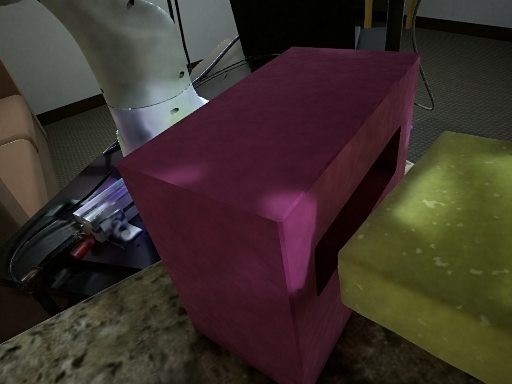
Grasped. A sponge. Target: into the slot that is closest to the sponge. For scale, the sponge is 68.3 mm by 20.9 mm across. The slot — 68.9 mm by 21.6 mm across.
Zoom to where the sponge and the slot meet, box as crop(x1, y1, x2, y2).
crop(230, 40, 510, 320)
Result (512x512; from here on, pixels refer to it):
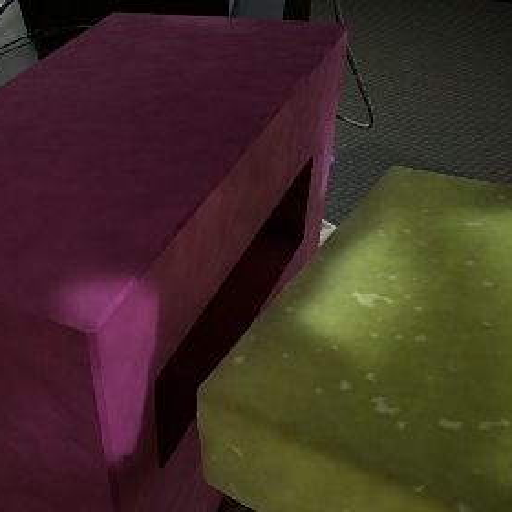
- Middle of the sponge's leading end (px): [303, 304]
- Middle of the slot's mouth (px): [246, 293]
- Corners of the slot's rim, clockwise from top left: [313, 151], [303, 238], [159, 474], [153, 382]
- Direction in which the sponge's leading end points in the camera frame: [-0.72, -0.29, 0.63]
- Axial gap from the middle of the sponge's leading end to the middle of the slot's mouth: 10 mm
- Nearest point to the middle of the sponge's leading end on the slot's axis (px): [303, 309]
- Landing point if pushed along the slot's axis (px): [245, 288]
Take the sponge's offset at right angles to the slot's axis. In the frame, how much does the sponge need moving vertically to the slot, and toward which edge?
1 mm, toward the bottom edge
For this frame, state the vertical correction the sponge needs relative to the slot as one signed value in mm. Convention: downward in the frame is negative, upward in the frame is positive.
-1 mm
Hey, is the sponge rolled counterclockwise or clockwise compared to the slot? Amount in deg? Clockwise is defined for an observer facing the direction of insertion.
0°
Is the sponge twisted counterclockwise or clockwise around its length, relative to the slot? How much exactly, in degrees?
0°
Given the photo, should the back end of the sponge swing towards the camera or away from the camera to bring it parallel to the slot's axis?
Away
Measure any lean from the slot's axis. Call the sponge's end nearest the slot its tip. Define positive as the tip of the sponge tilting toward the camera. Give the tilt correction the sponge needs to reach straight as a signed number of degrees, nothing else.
8
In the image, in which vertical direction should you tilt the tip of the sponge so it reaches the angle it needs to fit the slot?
Down
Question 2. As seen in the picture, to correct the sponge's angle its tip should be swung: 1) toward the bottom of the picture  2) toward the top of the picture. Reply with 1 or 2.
1
